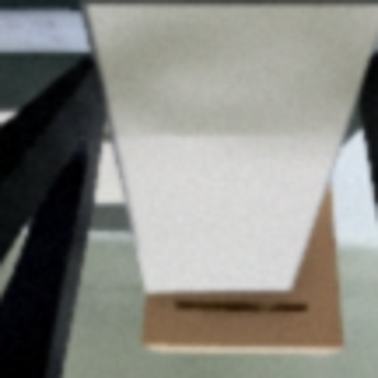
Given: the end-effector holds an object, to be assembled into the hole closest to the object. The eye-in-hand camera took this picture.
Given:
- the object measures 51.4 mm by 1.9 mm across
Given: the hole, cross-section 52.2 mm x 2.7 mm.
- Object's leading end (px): (218, 288)
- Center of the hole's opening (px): (241, 306)
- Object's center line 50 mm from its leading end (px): (222, 239)
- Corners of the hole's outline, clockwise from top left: (175, 301), (306, 303), (307, 311), (175, 309)
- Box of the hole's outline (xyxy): [175, 301, 307, 311]
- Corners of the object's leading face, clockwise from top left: (146, 286), (290, 284), (290, 291), (146, 292)
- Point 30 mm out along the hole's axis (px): (240, 297)
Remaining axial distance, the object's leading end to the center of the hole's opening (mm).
Can't tell exactly when looking along the axis: roughly 19 to 48 mm. A side view would help.
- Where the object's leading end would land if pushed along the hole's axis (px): (222, 298)
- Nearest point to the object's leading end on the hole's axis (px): (240, 297)
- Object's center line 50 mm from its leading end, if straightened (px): (211, 266)
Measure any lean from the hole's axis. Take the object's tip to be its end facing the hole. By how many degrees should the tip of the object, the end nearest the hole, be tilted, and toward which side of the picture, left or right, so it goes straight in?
3.2° to the right
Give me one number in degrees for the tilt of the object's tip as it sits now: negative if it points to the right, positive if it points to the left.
+3.2°
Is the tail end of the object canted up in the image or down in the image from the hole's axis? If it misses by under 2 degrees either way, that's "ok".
Up
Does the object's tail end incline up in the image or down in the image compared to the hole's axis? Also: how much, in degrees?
Up, 8.4 degrees
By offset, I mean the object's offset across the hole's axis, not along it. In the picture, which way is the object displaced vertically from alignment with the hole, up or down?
Up
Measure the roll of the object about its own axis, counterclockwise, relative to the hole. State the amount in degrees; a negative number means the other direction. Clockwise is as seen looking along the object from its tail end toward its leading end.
2.0
